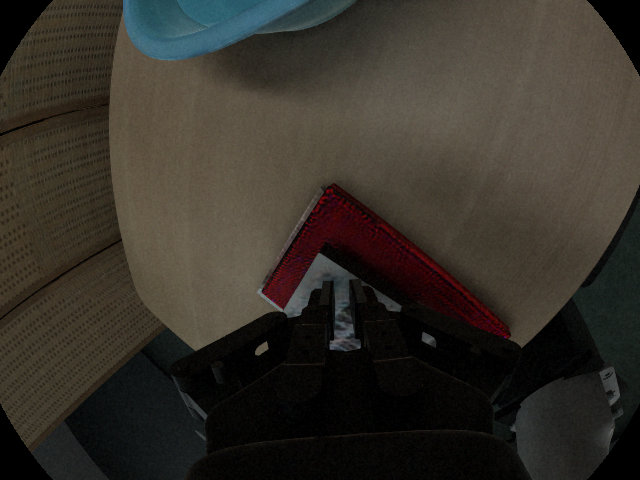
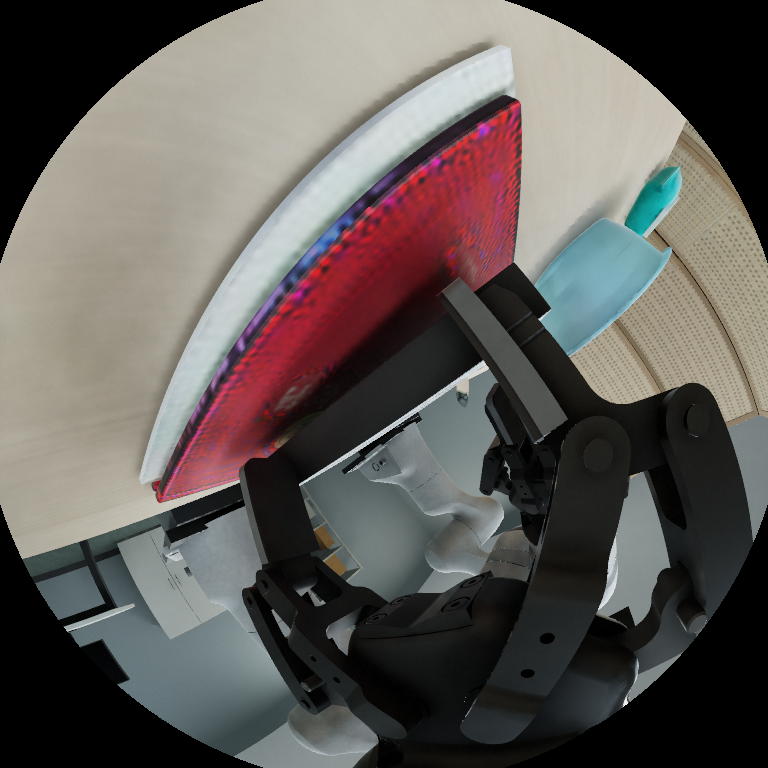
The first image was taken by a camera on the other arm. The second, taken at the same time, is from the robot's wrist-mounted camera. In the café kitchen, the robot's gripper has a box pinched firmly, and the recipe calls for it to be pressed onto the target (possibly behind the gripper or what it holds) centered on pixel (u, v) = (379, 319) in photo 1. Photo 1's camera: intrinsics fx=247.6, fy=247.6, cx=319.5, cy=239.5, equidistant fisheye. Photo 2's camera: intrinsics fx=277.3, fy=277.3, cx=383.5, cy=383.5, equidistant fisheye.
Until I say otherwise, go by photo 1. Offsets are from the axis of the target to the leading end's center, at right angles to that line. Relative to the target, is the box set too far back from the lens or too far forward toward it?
Too far forward toward the lens, 5.2 mm.
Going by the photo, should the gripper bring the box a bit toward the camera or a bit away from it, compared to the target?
A bit away from the camera, 5.2 mm.
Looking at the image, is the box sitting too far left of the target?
Yes
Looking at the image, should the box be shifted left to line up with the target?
No
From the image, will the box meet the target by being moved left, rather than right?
No
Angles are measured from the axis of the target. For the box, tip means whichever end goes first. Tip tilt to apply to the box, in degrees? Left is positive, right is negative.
-6°
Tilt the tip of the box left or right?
Right
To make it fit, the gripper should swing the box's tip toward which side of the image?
Right
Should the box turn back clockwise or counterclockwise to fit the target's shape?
clockwise
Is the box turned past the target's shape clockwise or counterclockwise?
counterclockwise
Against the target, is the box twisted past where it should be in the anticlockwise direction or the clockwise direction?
anticlockwise
